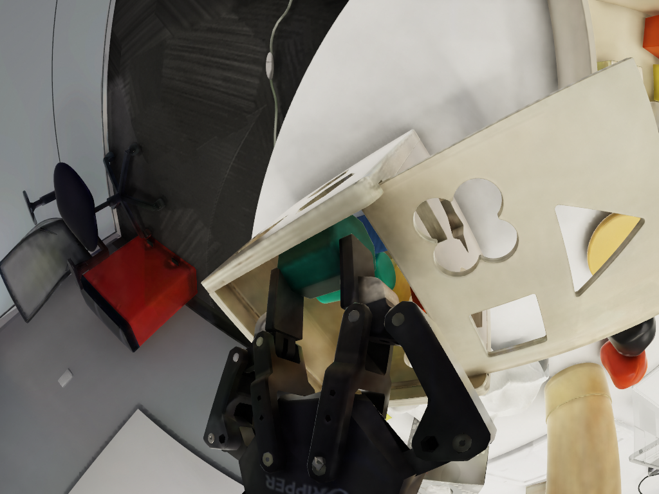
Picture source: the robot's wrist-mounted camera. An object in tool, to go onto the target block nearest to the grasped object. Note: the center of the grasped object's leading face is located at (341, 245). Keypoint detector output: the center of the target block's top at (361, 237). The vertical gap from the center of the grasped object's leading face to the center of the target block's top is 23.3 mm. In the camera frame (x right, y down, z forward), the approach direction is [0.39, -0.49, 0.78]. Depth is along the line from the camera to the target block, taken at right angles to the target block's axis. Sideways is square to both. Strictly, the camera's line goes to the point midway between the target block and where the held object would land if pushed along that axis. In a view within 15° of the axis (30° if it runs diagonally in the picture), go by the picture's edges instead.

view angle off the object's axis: 33°

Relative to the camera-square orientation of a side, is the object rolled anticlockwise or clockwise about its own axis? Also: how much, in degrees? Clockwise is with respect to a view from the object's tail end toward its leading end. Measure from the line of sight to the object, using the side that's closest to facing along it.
11° clockwise

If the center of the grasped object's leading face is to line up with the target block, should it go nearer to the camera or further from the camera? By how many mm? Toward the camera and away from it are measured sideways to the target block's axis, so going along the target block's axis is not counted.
2 mm further

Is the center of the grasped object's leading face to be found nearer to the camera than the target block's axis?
yes

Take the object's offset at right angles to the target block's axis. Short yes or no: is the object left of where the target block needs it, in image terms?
Yes

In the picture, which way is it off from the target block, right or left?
left

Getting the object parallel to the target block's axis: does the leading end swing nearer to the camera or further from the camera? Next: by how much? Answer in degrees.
6° nearer

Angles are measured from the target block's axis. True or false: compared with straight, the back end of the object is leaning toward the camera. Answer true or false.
true

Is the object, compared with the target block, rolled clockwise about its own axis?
no

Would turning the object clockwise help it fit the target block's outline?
Yes.
